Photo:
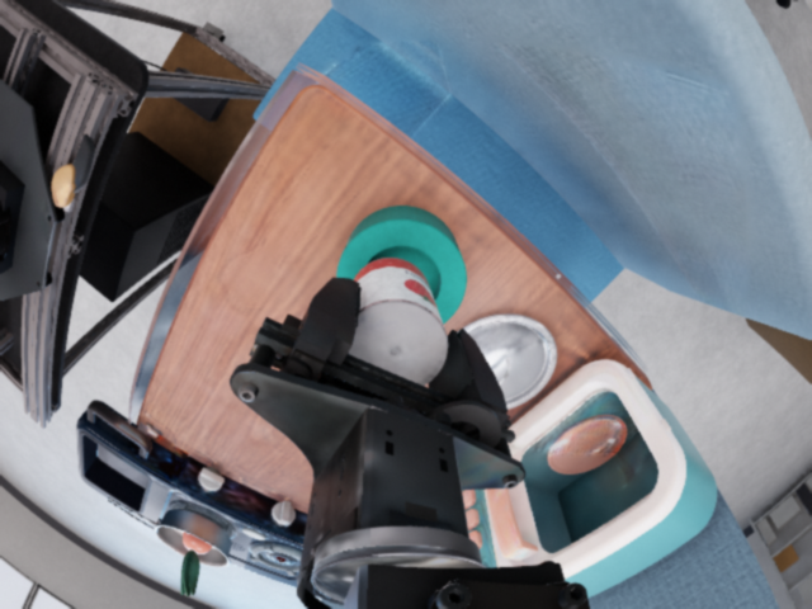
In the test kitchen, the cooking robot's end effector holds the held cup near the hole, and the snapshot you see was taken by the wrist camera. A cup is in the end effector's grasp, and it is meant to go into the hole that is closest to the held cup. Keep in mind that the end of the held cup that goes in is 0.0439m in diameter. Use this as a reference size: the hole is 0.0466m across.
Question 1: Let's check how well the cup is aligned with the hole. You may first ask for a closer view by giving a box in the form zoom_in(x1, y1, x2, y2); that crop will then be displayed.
zoom_in(270, 200, 500, 430)
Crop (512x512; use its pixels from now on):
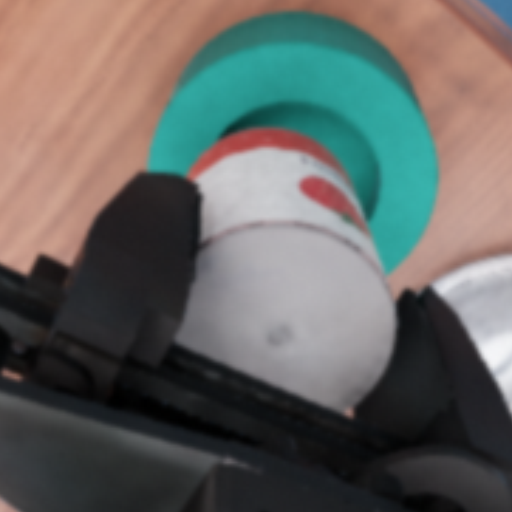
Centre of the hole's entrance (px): [292, 184]
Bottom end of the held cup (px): [266, 211]
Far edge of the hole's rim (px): [288, 261]
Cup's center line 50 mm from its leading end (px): [274, 310]
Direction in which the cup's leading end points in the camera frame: [-0.07, -0.40, 0.91]
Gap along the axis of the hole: 16.8 mm
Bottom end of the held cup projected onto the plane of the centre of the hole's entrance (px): [269, 182]
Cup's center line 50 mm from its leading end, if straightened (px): [257, 326]
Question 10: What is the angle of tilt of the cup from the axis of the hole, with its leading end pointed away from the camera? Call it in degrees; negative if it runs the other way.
4
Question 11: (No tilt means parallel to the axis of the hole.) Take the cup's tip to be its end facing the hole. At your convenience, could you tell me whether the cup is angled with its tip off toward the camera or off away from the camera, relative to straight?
Away
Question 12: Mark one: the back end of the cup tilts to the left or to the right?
right
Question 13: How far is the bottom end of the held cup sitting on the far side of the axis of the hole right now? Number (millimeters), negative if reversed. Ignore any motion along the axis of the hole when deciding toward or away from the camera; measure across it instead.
-0.3
